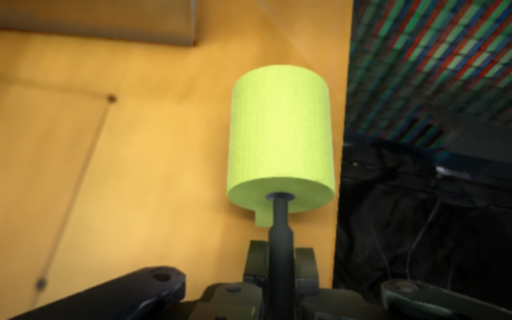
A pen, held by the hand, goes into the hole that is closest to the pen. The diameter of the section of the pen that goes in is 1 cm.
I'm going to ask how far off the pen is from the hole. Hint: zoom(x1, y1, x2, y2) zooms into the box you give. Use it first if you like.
zoom(210, 180, 330, 300)
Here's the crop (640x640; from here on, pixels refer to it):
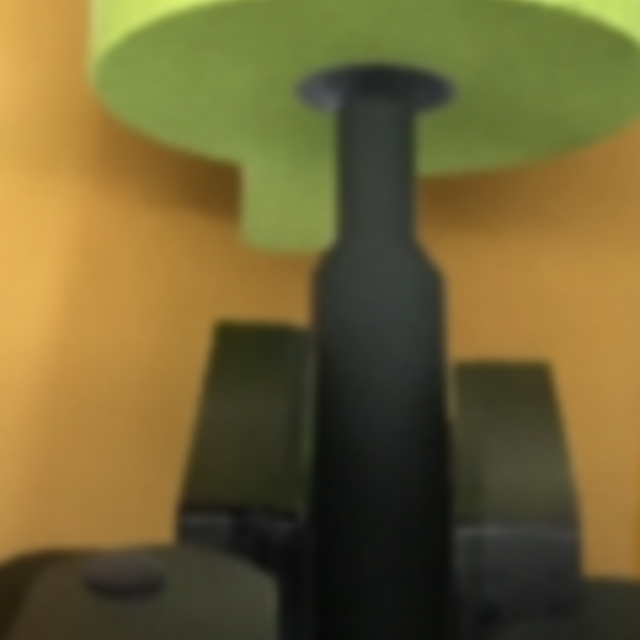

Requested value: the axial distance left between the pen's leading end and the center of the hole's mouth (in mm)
2

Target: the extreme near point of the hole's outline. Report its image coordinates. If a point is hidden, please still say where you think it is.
[375, 65]

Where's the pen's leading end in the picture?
[375, 111]

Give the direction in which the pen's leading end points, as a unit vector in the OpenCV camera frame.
[0.02, -0.90, 0.44]

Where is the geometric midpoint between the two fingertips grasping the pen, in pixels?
[388, 460]

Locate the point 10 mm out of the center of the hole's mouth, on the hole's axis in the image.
[376, 218]

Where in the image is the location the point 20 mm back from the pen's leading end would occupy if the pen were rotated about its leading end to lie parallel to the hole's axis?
[376, 378]

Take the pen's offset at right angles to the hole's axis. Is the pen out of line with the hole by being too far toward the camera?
Yes

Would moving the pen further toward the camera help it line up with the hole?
No

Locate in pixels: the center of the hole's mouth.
[375, 91]

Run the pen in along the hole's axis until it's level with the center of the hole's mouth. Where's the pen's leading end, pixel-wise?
[375, 82]

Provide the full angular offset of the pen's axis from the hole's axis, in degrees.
1
